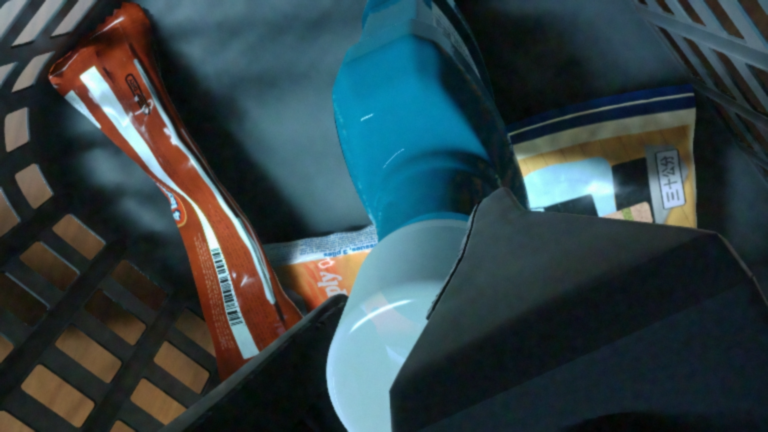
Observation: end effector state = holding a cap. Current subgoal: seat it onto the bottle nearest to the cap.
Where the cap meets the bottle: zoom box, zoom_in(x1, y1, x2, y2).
zoom_in(330, 130, 580, 380)
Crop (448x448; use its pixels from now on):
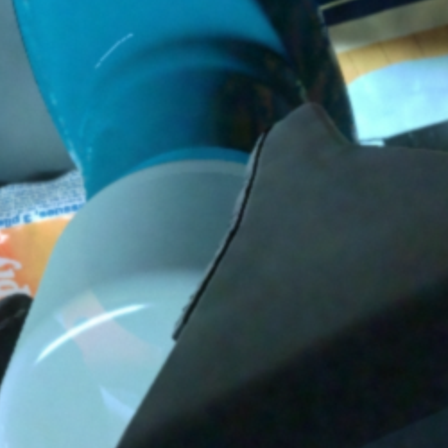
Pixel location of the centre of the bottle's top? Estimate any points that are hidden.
[204, 260]
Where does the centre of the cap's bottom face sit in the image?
[204, 306]
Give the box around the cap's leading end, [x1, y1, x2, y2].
[44, 156, 368, 441]
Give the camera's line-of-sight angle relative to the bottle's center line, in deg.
32.5
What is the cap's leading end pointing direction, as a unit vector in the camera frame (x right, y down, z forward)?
[0.12, -0.37, 0.92]
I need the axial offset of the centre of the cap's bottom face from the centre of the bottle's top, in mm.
5
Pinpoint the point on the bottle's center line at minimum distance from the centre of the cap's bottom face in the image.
[205, 287]
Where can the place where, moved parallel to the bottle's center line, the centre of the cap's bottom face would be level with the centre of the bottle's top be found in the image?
[202, 278]
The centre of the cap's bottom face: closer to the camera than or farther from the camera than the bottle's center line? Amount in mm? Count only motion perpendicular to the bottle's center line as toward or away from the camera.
2 mm farther
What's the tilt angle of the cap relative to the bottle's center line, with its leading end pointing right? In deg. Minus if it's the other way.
3.6
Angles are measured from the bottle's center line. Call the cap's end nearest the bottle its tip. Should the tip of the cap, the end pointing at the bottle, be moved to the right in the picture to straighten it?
No
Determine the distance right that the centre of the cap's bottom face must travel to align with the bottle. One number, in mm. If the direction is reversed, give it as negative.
0
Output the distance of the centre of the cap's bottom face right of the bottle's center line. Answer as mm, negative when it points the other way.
0
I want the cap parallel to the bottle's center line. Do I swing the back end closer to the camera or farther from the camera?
Farther
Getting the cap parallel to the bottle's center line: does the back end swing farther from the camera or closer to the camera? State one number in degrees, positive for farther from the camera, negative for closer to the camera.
6.0
